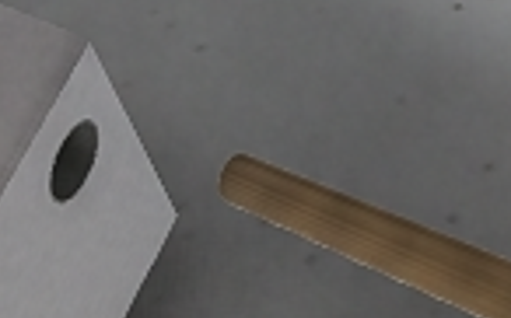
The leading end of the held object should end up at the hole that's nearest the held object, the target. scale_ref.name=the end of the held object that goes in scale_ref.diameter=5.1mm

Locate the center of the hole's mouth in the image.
(74,162)
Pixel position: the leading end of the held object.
(225,173)
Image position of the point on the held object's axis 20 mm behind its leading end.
(451,270)
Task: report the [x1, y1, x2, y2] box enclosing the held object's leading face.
[213, 149, 238, 197]
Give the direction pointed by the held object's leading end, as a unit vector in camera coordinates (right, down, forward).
[-0.90, -0.40, 0.16]
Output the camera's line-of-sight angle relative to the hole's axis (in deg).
66 degrees
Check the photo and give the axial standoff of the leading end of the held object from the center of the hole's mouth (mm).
10.4 mm
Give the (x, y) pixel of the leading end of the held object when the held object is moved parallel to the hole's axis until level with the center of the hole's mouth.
(113,127)
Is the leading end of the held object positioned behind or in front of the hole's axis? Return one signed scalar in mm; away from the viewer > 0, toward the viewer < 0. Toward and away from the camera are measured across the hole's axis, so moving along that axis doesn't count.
4.4
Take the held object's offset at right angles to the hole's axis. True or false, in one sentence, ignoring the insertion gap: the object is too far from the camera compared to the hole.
True, it is too far from the camera.
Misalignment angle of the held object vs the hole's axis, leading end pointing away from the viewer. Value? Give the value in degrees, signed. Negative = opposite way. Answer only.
0
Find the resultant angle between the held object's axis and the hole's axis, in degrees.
1 degree
